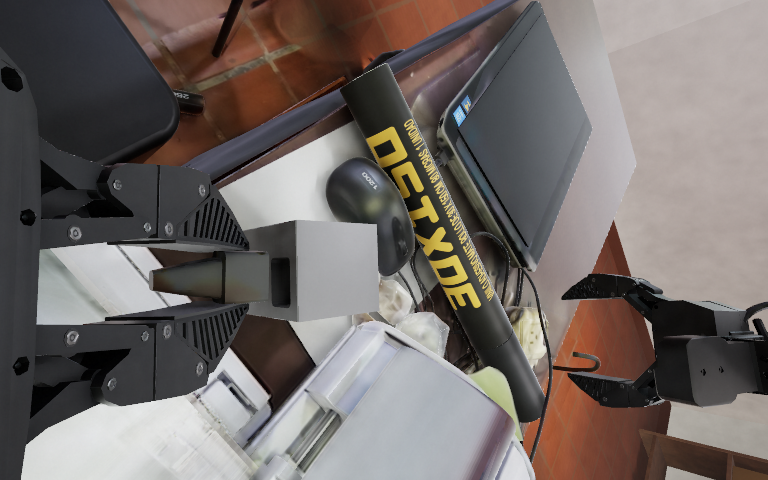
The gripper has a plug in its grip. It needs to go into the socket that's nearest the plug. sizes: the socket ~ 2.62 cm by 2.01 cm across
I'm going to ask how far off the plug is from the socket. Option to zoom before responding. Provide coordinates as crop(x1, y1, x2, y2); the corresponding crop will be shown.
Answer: crop(120, 170, 330, 380)
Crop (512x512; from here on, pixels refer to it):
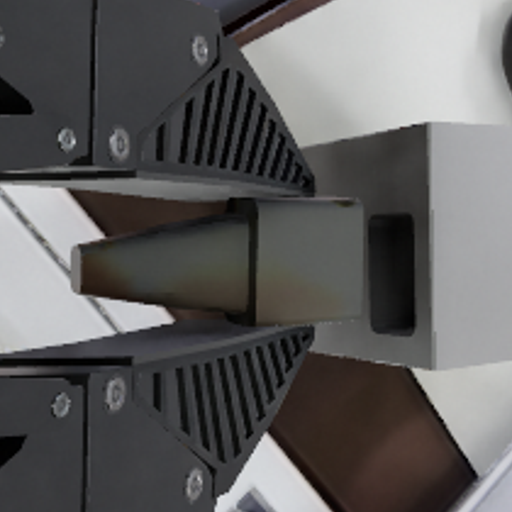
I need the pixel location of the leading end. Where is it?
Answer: [343, 257]
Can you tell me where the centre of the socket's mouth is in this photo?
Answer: [391, 273]
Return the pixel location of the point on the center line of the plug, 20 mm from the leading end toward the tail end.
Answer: [245, 262]
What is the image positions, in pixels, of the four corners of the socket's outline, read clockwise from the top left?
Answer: [368, 214], [413, 211], [416, 338], [369, 332]
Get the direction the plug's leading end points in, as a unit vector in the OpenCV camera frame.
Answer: [0.75, 0.01, 0.66]
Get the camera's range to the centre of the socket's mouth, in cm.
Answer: 21.6 cm
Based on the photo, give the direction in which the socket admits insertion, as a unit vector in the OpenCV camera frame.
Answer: [0.73, 0.02, 0.68]
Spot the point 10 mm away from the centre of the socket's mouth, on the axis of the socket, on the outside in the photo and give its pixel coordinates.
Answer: [347, 276]
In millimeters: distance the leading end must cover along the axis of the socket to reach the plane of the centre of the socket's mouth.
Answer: 10.8 mm
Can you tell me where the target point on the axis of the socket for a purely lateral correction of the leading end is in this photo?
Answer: [343, 276]
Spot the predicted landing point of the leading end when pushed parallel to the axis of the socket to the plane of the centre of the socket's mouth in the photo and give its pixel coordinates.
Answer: [391, 255]
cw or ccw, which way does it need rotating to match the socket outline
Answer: ccw
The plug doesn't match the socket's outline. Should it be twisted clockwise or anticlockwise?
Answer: anticlockwise
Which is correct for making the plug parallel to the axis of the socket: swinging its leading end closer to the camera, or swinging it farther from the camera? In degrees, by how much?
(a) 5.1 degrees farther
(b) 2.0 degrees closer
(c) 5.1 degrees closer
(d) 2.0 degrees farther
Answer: d
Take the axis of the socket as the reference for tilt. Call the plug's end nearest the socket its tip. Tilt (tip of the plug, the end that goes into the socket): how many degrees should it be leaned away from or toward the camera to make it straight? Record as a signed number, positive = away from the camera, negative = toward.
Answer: 2.0°
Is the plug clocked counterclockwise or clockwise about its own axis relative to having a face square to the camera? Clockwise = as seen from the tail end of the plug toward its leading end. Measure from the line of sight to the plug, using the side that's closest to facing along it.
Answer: clockwise
